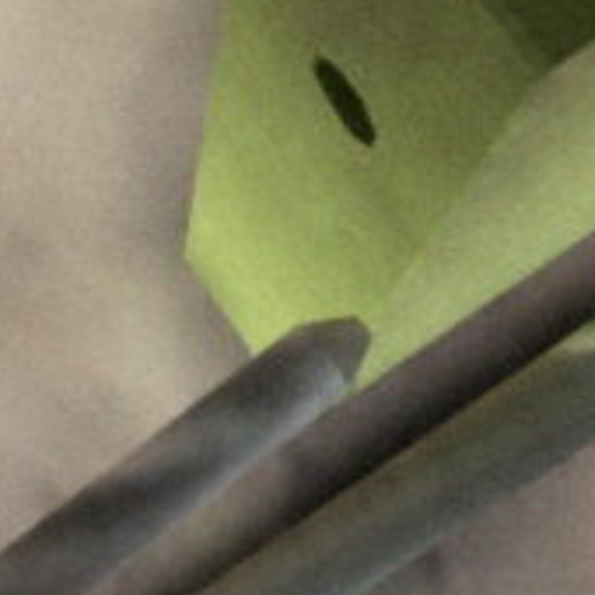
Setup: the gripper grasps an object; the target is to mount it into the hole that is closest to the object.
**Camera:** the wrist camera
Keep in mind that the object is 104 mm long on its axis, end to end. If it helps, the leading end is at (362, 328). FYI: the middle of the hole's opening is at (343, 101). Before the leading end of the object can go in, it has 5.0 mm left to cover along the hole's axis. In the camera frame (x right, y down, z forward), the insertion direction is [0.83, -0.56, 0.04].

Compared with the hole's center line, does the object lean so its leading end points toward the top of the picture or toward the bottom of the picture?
Up

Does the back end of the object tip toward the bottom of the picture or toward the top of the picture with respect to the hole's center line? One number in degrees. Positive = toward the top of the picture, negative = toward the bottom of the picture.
-3

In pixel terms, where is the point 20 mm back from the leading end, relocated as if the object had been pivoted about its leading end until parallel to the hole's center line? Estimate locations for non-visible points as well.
(81, 518)

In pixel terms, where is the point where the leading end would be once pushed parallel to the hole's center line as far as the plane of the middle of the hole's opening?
(432, 281)

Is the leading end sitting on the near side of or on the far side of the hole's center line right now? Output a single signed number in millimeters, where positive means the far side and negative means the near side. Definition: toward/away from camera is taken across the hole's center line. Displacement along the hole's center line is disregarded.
5

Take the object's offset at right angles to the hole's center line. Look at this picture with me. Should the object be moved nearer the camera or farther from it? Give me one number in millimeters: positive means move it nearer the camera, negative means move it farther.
+5 mm

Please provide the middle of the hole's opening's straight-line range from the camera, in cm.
10.7 cm
